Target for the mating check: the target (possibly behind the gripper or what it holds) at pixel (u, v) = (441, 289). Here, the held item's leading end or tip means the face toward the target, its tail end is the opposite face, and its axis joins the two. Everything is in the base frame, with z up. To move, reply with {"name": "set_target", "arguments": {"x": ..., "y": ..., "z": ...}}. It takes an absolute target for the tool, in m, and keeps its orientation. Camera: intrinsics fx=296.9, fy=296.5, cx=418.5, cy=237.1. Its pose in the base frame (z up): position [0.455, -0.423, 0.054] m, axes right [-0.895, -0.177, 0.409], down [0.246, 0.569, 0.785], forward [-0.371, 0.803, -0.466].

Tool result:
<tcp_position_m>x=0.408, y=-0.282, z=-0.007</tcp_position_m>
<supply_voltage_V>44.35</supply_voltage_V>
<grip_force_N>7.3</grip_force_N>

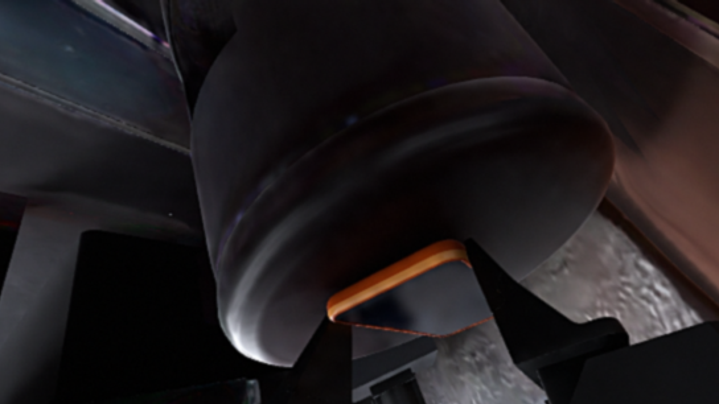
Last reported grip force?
7.3 N

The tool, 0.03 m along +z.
{"name": "set_target", "arguments": {"x": 0.408, "y": -0.282, "z": 0.023}}
